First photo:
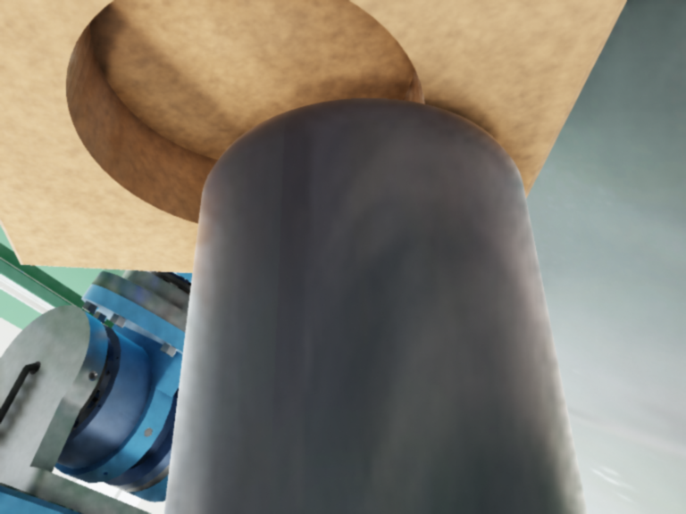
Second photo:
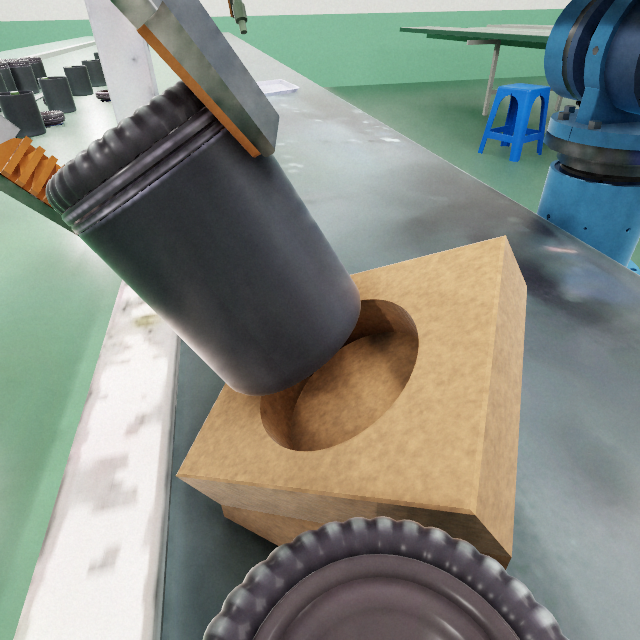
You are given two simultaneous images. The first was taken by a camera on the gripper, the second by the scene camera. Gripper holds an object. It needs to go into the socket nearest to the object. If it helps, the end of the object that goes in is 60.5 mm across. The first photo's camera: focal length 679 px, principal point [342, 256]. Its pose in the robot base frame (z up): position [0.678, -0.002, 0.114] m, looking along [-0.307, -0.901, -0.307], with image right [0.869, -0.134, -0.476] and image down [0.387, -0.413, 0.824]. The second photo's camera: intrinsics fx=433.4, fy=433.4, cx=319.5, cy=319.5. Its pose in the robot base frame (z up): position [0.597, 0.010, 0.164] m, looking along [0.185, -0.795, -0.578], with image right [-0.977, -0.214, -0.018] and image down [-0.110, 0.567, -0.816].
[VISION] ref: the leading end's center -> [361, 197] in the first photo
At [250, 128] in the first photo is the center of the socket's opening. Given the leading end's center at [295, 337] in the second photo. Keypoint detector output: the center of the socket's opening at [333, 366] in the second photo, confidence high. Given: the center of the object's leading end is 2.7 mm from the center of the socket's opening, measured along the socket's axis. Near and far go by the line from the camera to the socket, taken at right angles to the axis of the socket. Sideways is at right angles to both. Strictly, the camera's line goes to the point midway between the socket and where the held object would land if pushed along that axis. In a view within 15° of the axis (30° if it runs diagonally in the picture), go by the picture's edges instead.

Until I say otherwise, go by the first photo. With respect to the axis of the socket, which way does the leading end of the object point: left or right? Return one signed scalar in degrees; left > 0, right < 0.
1
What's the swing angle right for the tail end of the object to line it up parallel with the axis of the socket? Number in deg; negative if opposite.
-1
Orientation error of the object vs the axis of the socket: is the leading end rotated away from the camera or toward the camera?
Toward
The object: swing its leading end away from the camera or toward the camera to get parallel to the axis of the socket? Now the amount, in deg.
Away, 5°
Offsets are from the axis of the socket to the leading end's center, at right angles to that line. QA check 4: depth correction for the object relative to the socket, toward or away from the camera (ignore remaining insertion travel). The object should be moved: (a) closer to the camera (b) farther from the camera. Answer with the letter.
a
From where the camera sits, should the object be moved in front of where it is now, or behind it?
in front
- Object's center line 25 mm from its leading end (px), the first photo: [365, 314]
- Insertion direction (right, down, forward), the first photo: [-0.01, -0.82, 0.57]
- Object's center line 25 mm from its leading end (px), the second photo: [256, 289]
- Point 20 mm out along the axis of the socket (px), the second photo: [299, 329]
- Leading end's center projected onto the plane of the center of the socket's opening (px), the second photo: [299, 342]
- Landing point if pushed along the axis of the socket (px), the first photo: [361, 187]
